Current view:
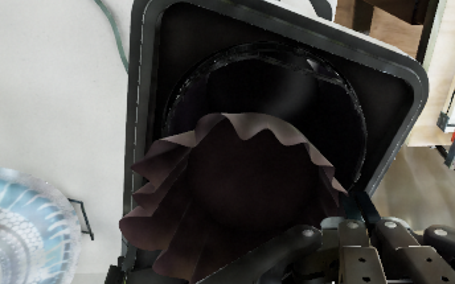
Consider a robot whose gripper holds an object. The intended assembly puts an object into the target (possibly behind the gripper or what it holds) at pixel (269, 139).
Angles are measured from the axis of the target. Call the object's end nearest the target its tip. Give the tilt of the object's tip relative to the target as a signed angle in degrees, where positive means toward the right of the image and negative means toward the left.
+2°
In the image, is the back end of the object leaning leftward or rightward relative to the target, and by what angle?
Leftward, 2°
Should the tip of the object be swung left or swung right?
It should be swung left.
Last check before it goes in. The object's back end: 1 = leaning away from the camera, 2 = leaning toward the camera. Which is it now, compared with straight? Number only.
2
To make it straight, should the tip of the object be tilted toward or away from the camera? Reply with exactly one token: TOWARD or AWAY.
TOWARD
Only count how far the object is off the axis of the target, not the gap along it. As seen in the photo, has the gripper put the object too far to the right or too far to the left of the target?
It has put it too far to the left.
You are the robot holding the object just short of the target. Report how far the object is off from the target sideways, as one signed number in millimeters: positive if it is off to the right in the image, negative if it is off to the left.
-12.1 mm
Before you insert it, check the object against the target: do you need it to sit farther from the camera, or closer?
Closer
